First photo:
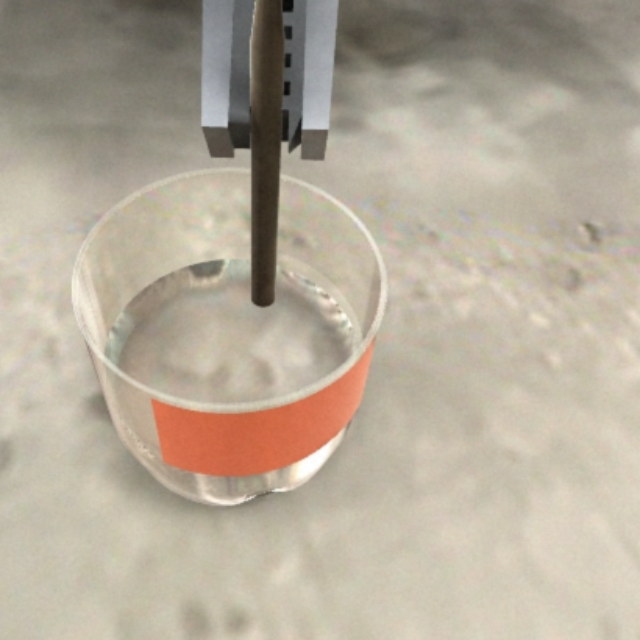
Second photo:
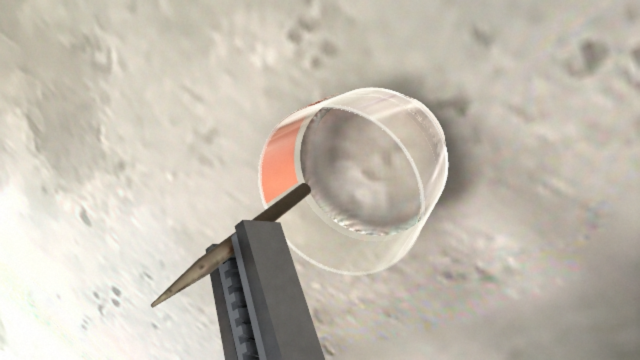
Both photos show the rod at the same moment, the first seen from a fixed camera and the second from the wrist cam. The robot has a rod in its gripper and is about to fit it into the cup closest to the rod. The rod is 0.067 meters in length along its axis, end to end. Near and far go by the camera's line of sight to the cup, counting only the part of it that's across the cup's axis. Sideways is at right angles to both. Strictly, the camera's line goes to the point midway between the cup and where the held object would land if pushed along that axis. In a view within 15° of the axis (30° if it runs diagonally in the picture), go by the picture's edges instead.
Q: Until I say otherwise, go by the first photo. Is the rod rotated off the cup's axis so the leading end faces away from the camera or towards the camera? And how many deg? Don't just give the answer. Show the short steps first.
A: Leading end at x=263, y=298
50 mm back along its center line: x=267, y=49
If it were straight, that would be at x=269, y=51
The difference has a component of 2.6 px away from the camera
At about 4.58 px/mm, that's 2.6 / 4.58 = 0.6 mm
Its rear end leans asin(0.6 / 50) = 1° that way, so its leading end points towards the camera
Answer: 1° towards
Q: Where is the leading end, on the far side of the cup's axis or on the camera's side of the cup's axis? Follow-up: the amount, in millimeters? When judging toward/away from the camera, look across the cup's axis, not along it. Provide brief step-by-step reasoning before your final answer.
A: The first photo: leading end at x=263, y=298, cup at x=230, y=272
The second photo: leading end at x=305, y=188, cup at x=333, y=195
Let g be the gap along the axis, d the offset away from the first photo's camera, and s the offset to the right in the first photo
s ≈ 6.0 mm
In the first photo it looks -4.9 mm out along the axis: 0.65 g + 0.76 d - 0.02 s = -4.9
In the second photo it looks -7.6 mm across the axis (down is positive): 1.0 d - 0.01 s = -7.6
Solving: g = 1.5 mm, d = -7.5 mm
Answer: 7.5 mm to the camera's side
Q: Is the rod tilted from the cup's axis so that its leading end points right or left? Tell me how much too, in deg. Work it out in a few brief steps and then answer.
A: Leading end at x=263, y=298
50 mm back along its center line: x=267, y=49
If it were straight, that would be at x=269, y=51
The difference has a component of 2.6 px left
At about 7.87 px/mm, that's 2.6 / 7.87 = 0.3 mm
Its rear end leans asin(0.3 / 50) = 0° that way
Answer: 0°
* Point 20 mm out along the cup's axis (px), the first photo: x=228, y=193
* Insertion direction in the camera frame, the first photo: [-0.03, 0.60, 0.80]
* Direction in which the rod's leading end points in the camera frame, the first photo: [-0.02, 0.60, 0.80]
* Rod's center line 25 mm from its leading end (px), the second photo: x=263, y=220
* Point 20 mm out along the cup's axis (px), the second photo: x=303, y=220
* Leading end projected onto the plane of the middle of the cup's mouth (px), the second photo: x=307, y=187
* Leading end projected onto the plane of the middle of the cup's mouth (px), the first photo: x=262, y=303
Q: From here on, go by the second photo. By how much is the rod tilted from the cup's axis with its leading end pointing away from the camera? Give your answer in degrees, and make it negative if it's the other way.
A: 0
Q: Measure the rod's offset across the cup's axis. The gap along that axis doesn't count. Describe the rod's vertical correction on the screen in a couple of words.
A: Move it down
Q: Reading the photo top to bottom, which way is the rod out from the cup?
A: Toward the top
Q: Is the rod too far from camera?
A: Yes
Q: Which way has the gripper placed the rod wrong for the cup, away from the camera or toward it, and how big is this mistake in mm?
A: Away from the camera, 6.2 mm.
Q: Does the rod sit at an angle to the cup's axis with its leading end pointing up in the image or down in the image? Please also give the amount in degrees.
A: 1° up
